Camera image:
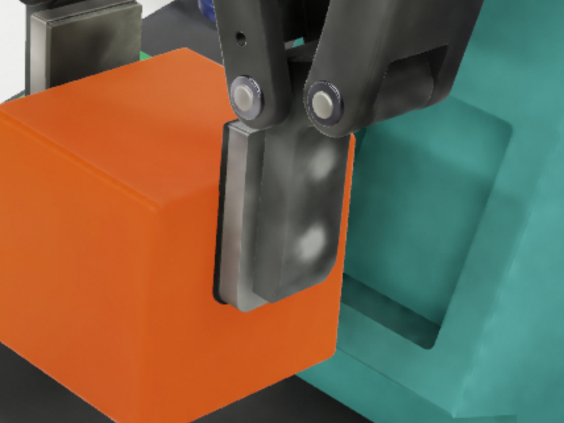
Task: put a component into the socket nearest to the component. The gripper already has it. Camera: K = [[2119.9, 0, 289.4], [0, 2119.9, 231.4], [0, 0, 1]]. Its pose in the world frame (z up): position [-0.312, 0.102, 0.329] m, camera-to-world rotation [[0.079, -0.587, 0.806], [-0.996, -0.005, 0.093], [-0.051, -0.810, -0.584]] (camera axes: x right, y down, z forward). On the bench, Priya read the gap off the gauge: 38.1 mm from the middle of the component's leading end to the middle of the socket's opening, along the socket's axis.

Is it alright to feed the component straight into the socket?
Not yet. Swing the component's tail end 19 degrees toward the top of the picture and 8 degrees to the near side, pivoting on its leading end. Shift the component 3 mm toward the top of the picture and 1 mm to the near side. Then slide it straight in.

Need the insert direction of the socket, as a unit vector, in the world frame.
[0.65, -0.56, -0.51]

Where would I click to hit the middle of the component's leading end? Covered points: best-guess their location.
(261, 199)

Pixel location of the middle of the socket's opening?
(383, 194)

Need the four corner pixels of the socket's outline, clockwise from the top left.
(337, 41), (515, 125), (431, 353), (262, 257)

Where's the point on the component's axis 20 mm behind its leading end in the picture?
(185, 228)

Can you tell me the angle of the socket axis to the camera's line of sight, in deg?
37 degrees

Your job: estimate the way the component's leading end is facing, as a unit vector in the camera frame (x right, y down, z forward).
[0.72, -0.29, 0.63]

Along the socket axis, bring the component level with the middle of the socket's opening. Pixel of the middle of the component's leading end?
(377, 207)
